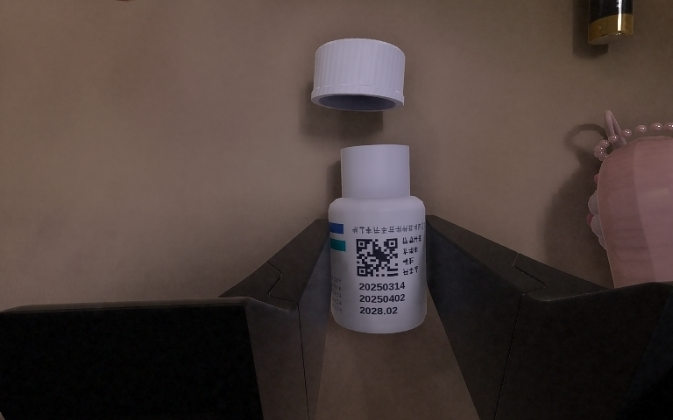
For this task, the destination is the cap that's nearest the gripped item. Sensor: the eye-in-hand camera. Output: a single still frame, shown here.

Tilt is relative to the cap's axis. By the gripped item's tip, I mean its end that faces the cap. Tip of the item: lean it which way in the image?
Right
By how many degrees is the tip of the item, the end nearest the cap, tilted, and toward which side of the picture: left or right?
5° to the left
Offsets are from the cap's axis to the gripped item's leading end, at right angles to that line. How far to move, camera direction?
2.8 mm toward the camera.
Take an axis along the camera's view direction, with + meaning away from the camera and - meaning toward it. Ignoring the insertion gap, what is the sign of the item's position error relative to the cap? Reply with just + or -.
+
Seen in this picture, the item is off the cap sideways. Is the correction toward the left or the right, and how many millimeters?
Toward the left, 5.5 mm
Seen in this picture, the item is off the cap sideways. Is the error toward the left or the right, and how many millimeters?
Toward the right, 5.5 mm
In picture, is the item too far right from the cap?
Yes
